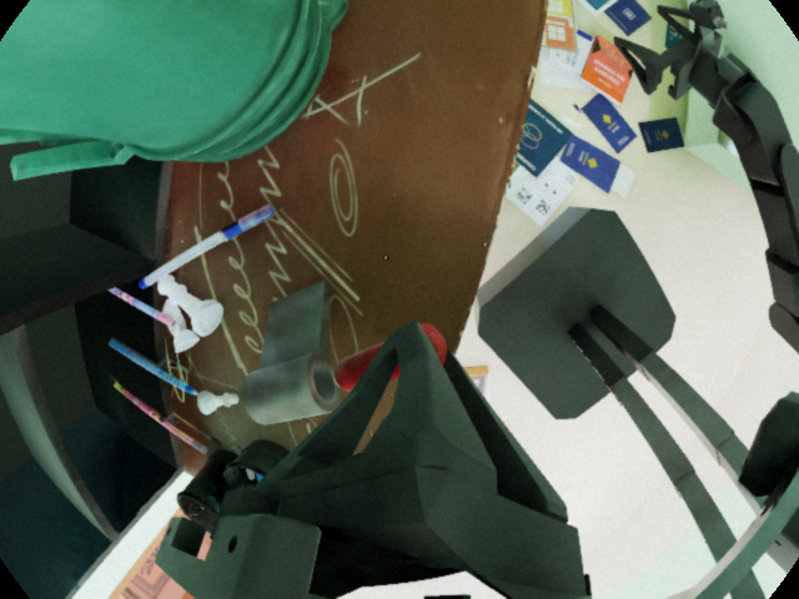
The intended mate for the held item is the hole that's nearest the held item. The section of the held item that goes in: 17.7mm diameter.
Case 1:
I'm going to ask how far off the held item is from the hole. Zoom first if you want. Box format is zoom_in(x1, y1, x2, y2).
zoom_in(290, 300, 420, 430)
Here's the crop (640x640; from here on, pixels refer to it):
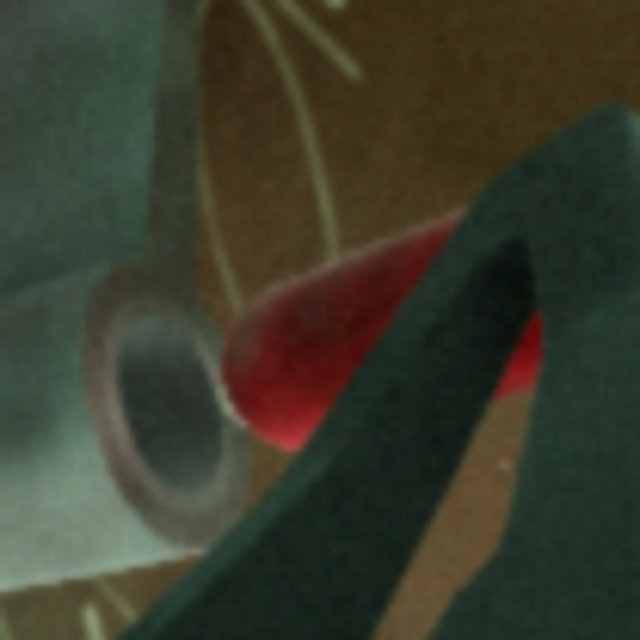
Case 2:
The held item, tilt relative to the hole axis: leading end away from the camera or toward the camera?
away
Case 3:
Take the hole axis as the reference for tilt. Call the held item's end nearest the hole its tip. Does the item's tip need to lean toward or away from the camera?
It needs to lean toward the camera.
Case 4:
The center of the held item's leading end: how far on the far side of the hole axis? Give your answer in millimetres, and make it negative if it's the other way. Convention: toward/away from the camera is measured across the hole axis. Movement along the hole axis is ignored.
8
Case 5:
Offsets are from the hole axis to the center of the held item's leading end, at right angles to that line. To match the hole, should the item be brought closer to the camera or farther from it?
Closer
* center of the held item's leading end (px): [248, 387]
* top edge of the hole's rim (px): [147, 316]
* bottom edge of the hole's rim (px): [197, 492]
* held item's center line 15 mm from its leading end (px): [331, 358]
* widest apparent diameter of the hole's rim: 183 px
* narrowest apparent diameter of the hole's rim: 95 px
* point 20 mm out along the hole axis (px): [341, 359]
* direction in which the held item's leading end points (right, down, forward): [-0.68, 0.37, 0.64]
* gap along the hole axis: 5 mm
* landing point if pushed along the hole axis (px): [210, 396]
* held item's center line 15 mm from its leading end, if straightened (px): [373, 353]
